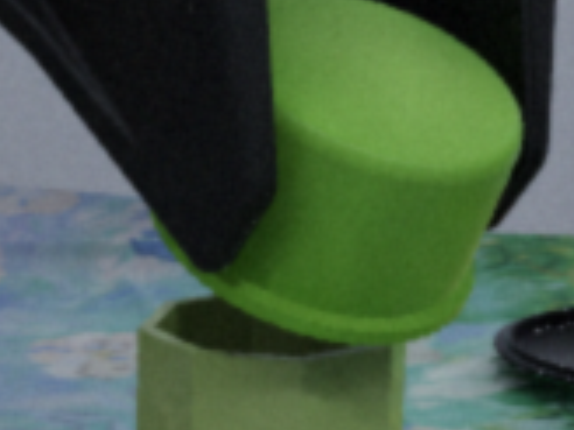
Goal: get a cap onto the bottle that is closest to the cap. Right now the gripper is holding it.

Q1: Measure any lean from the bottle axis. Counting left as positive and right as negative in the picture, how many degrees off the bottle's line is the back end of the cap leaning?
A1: -16.6°

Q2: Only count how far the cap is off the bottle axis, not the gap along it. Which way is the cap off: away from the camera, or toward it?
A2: toward

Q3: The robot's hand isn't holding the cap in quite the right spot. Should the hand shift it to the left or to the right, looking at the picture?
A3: It should shift it to the left.

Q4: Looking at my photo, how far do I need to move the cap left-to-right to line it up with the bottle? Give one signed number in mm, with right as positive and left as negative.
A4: -3.4 mm

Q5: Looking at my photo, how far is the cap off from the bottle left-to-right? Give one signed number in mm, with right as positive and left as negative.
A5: +3.4 mm

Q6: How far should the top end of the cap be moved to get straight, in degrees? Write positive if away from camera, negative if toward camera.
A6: +21.5°

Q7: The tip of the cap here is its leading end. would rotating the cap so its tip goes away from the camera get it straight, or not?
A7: no
